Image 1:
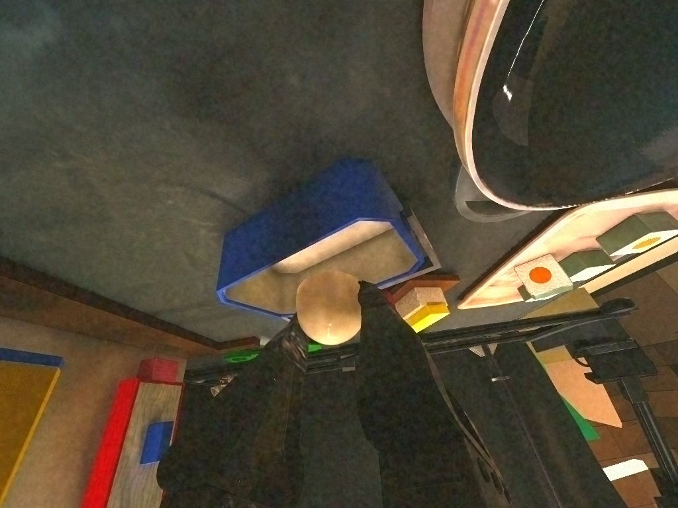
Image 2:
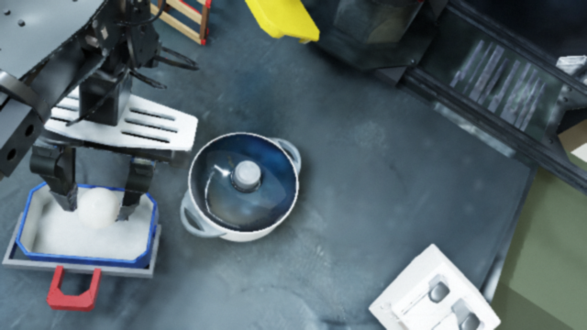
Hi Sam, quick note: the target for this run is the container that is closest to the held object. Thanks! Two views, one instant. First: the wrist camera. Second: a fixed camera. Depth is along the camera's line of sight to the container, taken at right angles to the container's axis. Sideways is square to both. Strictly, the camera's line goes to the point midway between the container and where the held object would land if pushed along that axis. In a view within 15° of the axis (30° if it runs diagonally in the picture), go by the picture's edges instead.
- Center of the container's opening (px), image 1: [320, 282]
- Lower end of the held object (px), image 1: [331, 294]
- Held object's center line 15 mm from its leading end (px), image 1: [331, 316]
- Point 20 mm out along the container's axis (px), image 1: [323, 313]
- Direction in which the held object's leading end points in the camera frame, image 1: [-0.04, -0.64, 0.76]
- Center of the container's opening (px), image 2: [89, 221]
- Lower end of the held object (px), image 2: [98, 212]
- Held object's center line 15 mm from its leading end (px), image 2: [98, 203]
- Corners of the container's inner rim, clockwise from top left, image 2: [35, 181], [155, 193], [144, 261], [15, 251]
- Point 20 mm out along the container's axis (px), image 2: [85, 214]
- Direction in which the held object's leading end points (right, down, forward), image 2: [-0.28, 0.65, 0.70]
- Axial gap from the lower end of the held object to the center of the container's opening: 13.0 mm
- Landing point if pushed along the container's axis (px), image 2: [100, 217]
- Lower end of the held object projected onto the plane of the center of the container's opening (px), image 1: [328, 274]
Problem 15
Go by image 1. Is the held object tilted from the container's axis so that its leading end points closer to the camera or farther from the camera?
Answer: Farther
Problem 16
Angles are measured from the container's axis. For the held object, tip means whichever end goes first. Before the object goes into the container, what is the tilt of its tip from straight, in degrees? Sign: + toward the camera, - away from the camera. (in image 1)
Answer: -17°
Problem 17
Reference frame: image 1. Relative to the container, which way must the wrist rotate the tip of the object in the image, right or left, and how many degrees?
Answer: Left, 5 degrees
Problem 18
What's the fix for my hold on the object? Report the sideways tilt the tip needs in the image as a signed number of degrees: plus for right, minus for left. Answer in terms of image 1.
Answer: -5°
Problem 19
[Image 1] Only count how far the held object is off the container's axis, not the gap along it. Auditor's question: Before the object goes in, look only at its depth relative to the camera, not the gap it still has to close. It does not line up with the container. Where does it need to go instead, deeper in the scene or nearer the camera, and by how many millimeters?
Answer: Deeper in the scene, 9.8 mm
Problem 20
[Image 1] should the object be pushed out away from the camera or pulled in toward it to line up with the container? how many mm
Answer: pushed out away from the camera, 9.8 mm
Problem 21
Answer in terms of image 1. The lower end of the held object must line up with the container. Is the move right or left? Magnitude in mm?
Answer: 5.7 mm left
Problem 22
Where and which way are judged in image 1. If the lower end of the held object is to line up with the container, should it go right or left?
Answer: Left
